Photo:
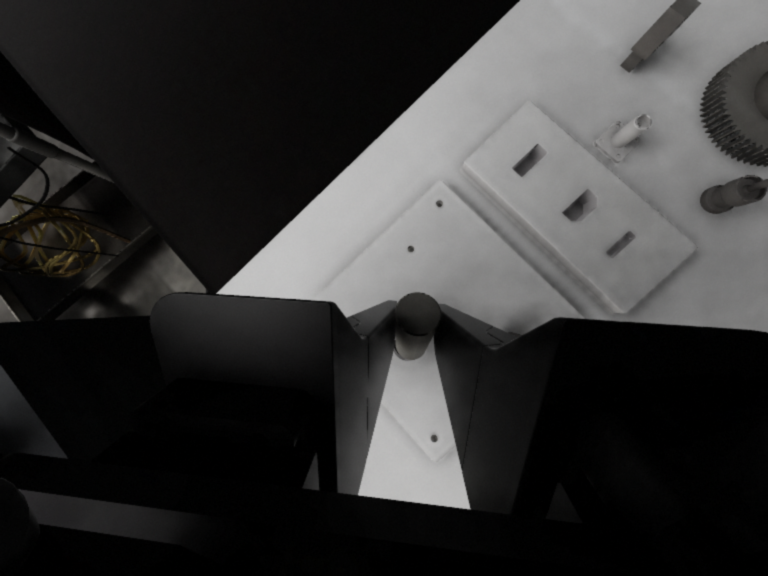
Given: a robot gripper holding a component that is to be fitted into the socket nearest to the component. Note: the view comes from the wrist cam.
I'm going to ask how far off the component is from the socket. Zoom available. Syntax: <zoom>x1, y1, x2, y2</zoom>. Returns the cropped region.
<zoom>310, 300, 470, 460</zoom>
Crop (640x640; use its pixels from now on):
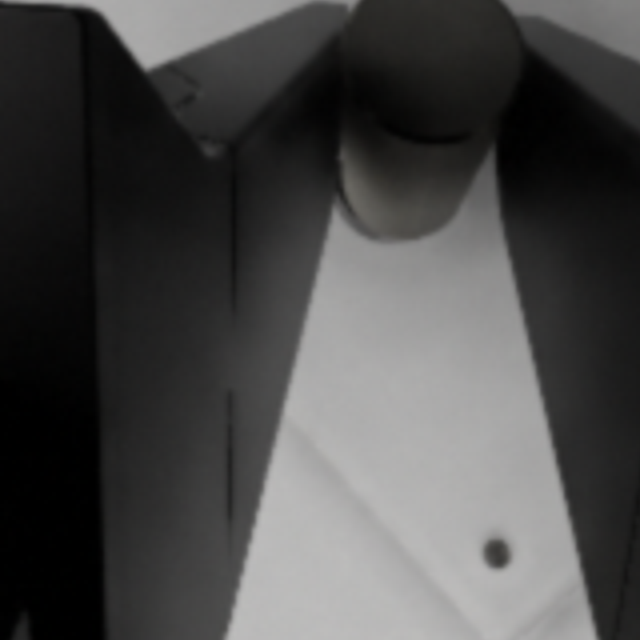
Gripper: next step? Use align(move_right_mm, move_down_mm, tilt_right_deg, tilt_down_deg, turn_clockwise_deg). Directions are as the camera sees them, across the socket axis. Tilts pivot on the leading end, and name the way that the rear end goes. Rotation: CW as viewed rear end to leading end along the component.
align(-1.4, 1.5, -2, 21, 0)
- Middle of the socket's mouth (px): [393, 179]
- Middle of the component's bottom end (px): [404, 177]
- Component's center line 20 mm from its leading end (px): [412, 138]
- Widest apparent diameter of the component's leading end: 126 px
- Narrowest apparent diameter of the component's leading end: 121 px
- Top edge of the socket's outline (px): [392, 116]
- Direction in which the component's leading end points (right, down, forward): [0.05, 0.42, 0.91]
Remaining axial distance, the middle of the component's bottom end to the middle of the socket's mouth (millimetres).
Can't tell exactly when looking along the axis: probably 0 to 10 mm. A look from the side would settle it.
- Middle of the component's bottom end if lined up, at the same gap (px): [393, 188]
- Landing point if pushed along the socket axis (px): [403, 169]
